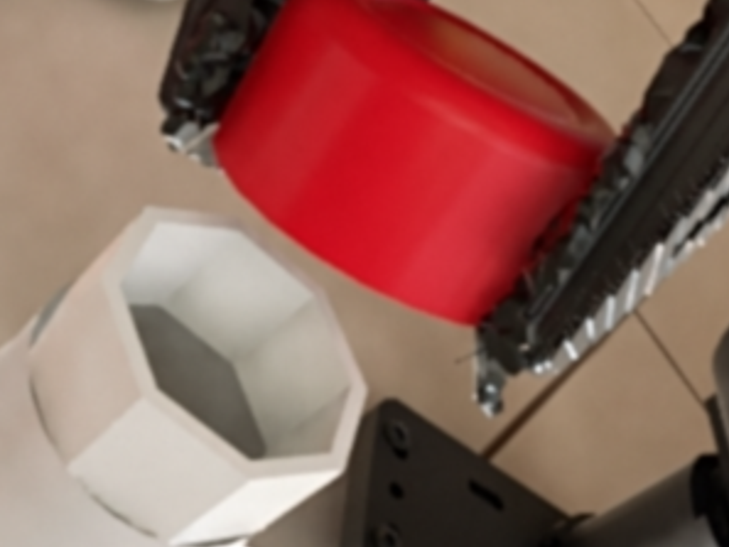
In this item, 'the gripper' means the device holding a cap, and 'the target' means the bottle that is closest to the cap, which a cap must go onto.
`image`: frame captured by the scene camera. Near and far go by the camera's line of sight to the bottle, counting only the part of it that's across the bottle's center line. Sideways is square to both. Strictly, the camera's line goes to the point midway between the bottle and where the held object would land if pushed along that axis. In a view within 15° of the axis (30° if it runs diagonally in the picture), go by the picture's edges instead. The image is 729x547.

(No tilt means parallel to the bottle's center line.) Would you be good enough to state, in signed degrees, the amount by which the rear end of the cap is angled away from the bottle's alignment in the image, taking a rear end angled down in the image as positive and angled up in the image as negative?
-18.7°
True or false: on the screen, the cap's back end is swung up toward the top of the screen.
True
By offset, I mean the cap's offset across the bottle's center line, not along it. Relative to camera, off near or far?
Far
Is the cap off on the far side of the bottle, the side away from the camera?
Yes
